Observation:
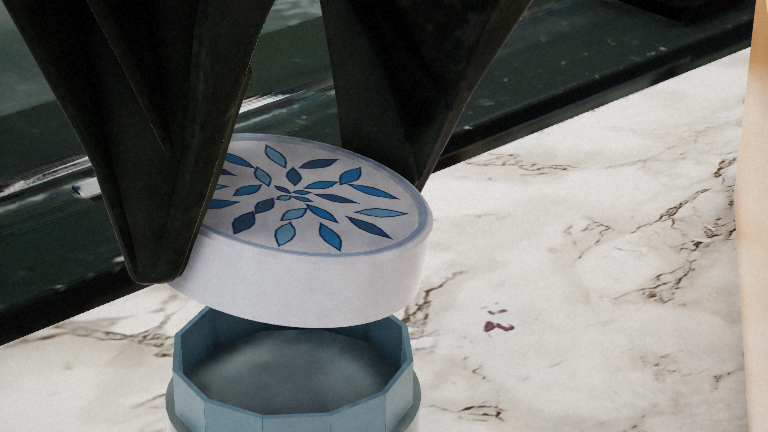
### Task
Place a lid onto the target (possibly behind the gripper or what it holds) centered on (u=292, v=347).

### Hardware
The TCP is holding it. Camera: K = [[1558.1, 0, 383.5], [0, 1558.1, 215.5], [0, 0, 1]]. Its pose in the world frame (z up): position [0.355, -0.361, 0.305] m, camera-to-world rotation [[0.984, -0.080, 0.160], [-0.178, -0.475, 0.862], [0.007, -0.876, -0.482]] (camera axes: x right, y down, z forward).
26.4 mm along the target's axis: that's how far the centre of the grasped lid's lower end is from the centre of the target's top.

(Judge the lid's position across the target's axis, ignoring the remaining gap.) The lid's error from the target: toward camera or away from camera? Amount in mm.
Toward camera, 2 mm.
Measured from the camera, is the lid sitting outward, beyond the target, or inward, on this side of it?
Inward
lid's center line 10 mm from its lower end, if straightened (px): (280, 216)
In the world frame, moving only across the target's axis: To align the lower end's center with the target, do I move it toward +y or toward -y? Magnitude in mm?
2 mm +y
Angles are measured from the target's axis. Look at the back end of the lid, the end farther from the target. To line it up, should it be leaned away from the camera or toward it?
Toward it
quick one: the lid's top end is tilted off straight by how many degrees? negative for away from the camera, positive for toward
-3°
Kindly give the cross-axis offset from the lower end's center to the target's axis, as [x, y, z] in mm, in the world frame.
[2.3, 2.0, 0.0]
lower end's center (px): (281, 254)
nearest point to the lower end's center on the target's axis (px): (290, 249)
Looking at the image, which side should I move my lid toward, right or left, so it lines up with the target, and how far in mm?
Right, 2 mm
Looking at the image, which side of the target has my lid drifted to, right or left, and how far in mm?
Left, 2 mm
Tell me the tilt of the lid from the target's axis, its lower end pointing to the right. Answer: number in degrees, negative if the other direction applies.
-10
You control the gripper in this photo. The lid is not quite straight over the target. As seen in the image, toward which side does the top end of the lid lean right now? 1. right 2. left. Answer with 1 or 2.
1
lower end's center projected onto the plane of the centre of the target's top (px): (284, 352)
